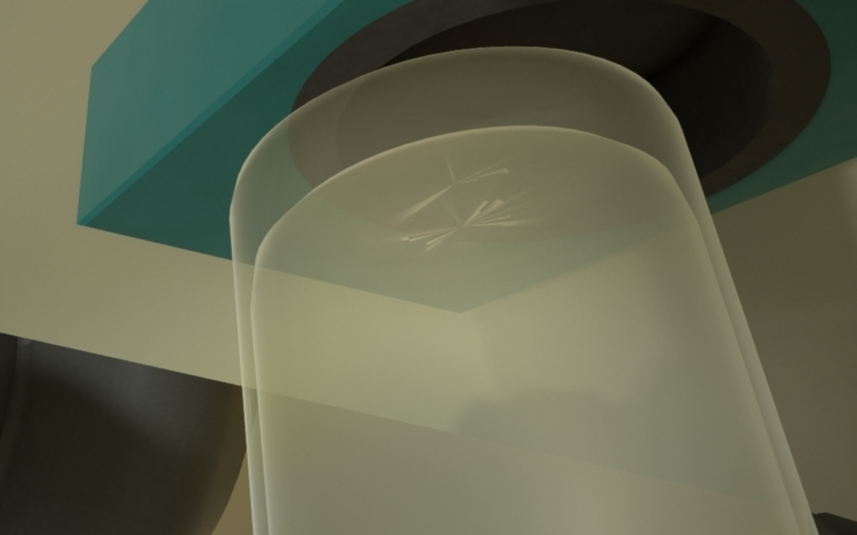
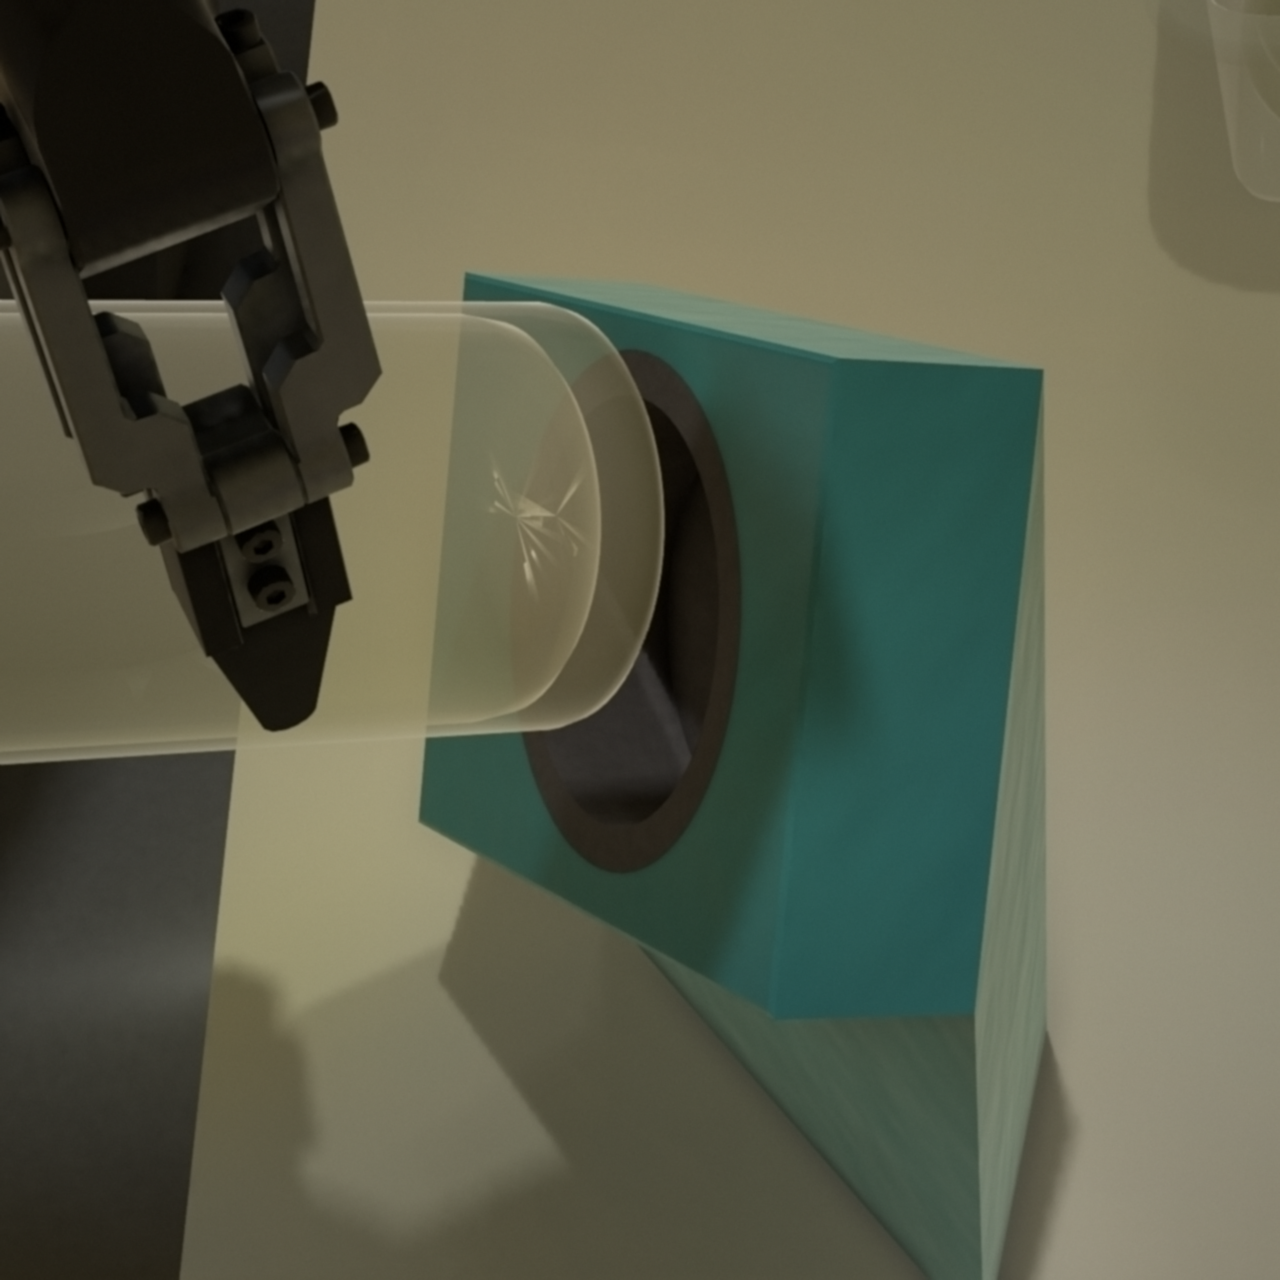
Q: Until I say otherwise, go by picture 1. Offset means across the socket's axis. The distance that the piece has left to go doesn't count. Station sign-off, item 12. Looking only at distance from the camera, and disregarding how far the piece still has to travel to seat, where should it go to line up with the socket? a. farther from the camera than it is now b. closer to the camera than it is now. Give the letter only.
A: a
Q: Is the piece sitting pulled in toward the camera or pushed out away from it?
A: Pulled in toward the camera, 4 mm.
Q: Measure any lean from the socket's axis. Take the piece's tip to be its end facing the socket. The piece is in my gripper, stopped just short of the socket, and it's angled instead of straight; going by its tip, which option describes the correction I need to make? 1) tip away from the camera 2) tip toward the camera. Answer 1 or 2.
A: 2
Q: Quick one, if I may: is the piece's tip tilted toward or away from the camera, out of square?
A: Away
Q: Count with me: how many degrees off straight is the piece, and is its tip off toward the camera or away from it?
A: 2 degrees, away from the camera.
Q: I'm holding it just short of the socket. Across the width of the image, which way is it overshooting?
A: To the left.
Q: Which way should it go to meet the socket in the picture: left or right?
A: Right
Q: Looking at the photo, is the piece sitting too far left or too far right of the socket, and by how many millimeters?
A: Too far left, 15 mm
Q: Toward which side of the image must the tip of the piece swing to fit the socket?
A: Right
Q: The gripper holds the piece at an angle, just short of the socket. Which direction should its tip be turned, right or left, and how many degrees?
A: Right, 6 degrees
